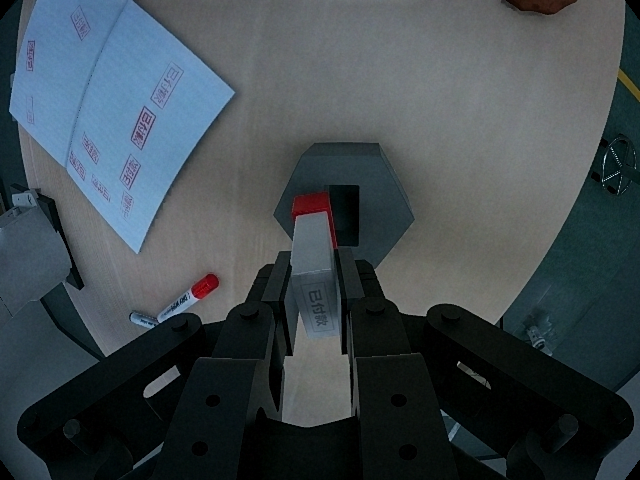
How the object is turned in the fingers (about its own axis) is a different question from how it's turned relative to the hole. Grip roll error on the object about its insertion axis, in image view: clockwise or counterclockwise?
counterclockwise

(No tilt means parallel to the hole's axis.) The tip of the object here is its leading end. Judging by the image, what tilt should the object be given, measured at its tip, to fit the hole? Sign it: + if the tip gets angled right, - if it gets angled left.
10°

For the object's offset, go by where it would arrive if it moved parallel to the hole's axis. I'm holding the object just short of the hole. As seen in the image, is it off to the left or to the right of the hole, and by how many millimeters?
To the left, 12.4 mm

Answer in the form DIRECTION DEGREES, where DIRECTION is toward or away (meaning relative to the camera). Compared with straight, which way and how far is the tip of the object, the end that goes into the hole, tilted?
away 3

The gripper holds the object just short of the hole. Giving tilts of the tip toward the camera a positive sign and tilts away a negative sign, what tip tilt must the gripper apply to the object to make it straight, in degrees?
+3°

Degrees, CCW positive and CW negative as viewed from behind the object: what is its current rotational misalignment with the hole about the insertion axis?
7°

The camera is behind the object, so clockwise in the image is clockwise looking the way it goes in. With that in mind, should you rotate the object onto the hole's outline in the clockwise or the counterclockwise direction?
Rotate it in the clockwise direction.

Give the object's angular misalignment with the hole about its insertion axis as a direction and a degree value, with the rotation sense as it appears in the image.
anticlockwise 7 deg

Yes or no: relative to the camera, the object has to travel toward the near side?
Yes

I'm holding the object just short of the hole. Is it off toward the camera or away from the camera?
It's off away from the camera.

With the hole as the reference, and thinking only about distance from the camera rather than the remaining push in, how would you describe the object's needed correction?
Closer to the camera
